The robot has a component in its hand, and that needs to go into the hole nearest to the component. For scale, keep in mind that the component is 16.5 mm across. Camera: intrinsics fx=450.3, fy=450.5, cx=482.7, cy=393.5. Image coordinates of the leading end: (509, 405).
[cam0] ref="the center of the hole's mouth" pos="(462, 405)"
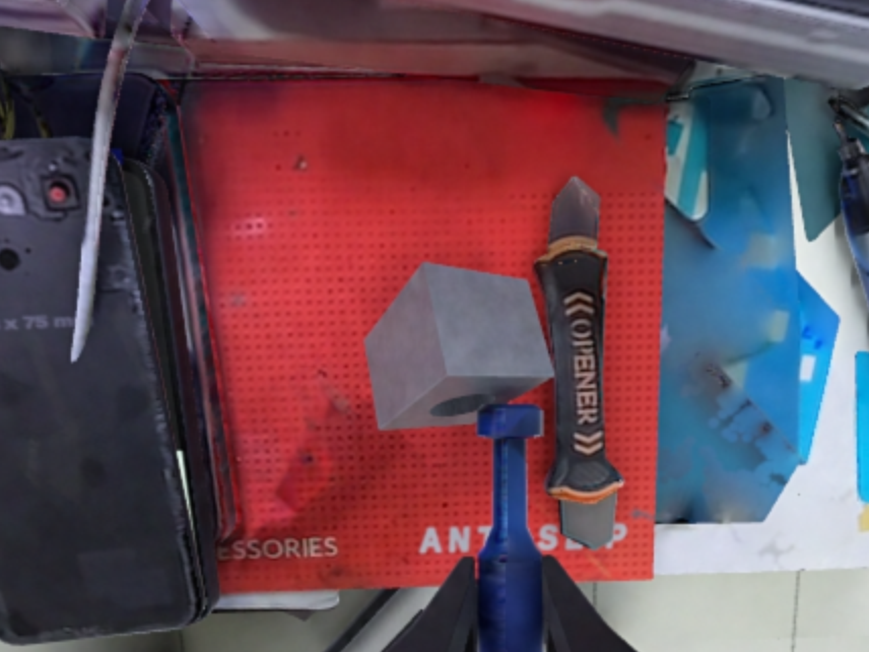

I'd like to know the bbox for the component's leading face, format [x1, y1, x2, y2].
[476, 403, 542, 407]
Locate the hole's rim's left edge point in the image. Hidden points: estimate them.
(429, 413)
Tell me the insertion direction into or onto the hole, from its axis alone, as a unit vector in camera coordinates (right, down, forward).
[-0.22, -0.93, 0.28]
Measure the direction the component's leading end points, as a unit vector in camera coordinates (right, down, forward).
[0.00, -1.00, 0.09]
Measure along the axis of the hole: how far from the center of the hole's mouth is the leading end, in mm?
3.2 mm
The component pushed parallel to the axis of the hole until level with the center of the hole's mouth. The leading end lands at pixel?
(506, 393)
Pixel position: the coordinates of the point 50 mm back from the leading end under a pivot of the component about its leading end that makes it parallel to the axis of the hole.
(562, 618)
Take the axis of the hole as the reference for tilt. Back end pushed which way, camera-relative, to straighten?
Toward the camera.
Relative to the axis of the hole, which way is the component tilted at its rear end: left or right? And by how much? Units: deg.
Left, 13.1 degrees
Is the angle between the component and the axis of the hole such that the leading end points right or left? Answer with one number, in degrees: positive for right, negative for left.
+13.1
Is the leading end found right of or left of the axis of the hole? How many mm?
Right, 11.7 mm
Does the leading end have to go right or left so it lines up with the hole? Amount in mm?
Left, 11.7 mm
